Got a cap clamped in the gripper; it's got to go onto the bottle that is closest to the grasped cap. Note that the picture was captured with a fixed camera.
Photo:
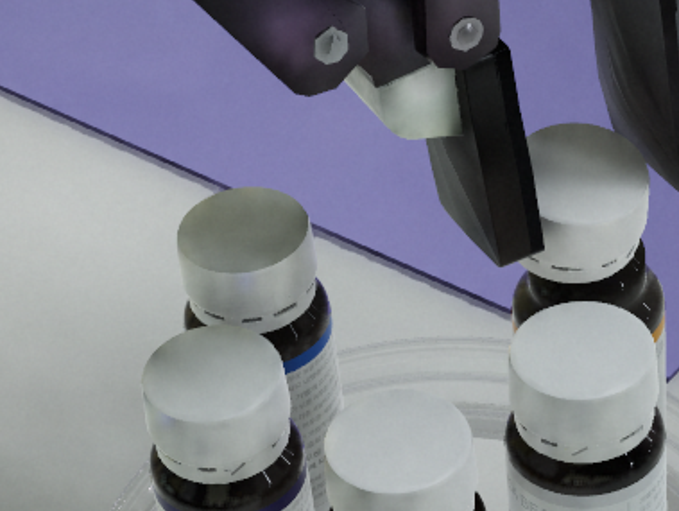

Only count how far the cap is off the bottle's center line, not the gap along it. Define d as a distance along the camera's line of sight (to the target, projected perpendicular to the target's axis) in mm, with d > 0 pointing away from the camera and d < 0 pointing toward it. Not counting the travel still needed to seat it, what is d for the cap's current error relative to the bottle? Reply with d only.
-3.5
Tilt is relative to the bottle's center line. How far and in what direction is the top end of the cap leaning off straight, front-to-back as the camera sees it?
7.6° toward the camera
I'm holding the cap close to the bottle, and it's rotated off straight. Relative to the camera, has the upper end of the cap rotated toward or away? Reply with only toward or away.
toward
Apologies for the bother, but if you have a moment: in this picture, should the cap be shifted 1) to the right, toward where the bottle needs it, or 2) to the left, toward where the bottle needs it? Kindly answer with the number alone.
1
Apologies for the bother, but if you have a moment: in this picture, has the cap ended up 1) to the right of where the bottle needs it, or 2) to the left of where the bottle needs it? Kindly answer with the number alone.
2
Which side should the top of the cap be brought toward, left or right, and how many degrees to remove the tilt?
Left, 5.7°
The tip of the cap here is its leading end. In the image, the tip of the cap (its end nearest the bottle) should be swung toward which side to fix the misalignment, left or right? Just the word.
right
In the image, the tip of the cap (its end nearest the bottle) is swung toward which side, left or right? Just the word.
left
